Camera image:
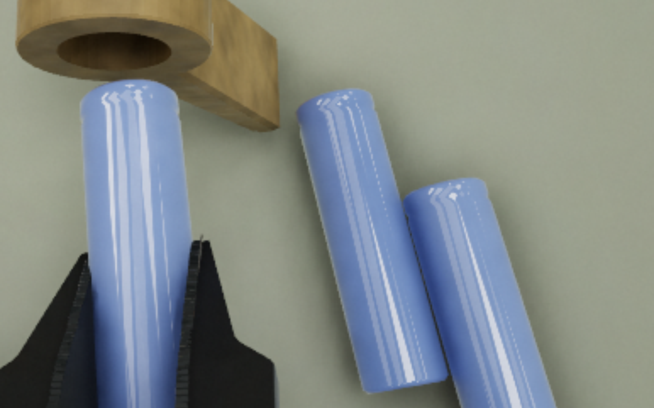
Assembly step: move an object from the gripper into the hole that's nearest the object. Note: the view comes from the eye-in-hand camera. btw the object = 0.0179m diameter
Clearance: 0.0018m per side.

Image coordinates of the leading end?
(128, 98)
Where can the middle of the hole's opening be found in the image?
(114, 52)
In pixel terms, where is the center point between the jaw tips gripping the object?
(146, 251)
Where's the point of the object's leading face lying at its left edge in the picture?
(79, 101)
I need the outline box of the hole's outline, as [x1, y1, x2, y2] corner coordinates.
[56, 32, 171, 70]
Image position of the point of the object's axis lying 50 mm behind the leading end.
(150, 378)
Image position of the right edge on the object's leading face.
(177, 95)
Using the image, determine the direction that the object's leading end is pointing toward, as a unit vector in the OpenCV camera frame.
[-0.07, -0.90, 0.42]
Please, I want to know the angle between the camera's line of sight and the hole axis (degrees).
71°
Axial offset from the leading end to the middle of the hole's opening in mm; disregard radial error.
9.4 mm
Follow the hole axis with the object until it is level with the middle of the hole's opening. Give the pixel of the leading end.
(128, 50)
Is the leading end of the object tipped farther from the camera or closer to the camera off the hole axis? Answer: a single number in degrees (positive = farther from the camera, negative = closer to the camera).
9
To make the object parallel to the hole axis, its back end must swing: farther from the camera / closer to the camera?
farther
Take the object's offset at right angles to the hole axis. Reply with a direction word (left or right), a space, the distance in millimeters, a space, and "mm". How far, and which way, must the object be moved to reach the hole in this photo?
left 2.7 mm
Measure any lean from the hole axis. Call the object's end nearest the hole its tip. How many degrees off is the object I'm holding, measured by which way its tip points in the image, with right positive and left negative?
-5°
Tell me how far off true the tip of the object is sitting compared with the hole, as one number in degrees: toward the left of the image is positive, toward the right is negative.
5°
